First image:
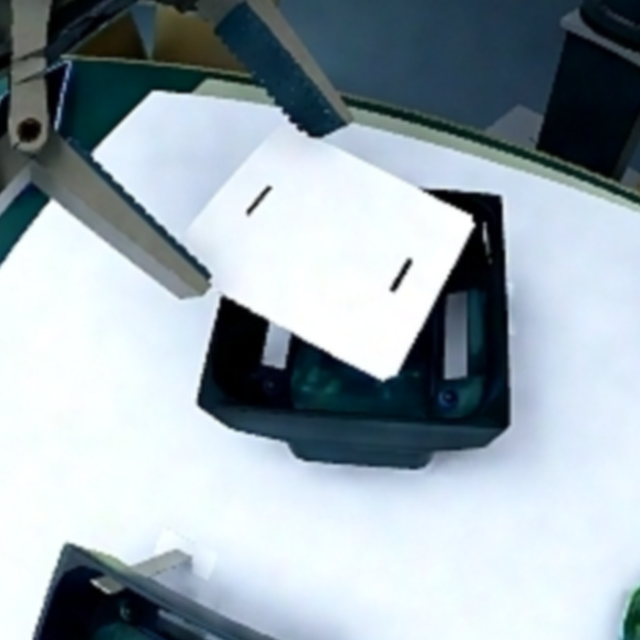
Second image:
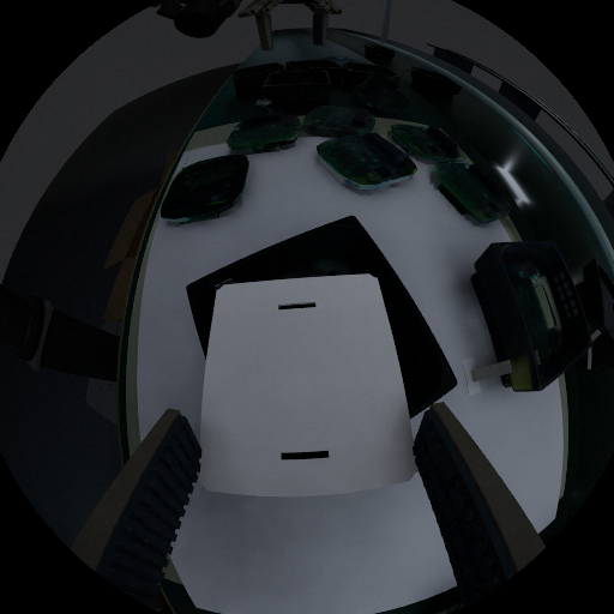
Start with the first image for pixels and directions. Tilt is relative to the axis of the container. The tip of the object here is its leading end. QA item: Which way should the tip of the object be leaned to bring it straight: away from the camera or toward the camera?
The tip should be leaned 8° toward the camera.

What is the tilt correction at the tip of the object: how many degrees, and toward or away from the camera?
8° toward the camera

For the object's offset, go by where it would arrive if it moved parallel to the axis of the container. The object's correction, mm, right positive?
8.3 mm

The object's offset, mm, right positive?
-8.3 mm

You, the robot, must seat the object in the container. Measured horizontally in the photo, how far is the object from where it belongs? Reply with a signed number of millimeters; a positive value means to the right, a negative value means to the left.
-8.3 mm

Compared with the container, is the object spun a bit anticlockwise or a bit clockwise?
clockwise

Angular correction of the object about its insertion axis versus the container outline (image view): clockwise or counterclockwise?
counterclockwise

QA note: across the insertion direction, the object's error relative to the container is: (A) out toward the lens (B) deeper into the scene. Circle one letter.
B

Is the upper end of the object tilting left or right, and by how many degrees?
Right, 11 degrees

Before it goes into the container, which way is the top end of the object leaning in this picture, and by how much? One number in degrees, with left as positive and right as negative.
-11°

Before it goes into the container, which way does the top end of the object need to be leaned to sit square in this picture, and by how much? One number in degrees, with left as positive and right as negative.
11°
